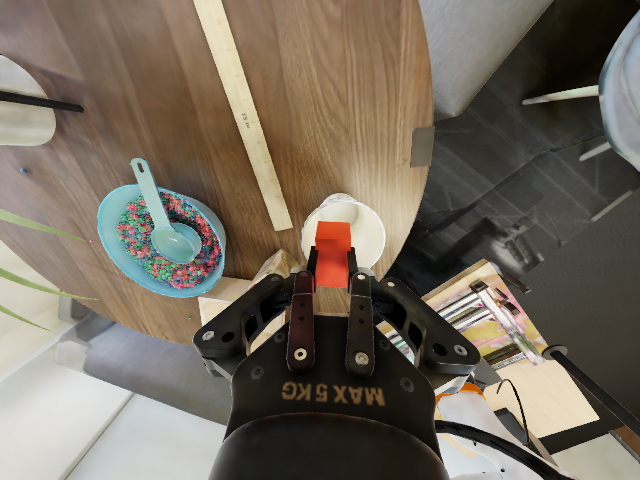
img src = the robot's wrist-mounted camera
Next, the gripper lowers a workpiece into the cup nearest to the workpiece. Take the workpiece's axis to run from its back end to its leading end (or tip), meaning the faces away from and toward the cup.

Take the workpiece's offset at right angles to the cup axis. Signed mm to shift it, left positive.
-9.5 mm
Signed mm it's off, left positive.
9.5 mm
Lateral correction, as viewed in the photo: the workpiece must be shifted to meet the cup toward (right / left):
Right
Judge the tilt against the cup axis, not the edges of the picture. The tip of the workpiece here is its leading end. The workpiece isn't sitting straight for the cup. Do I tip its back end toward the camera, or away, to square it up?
Toward
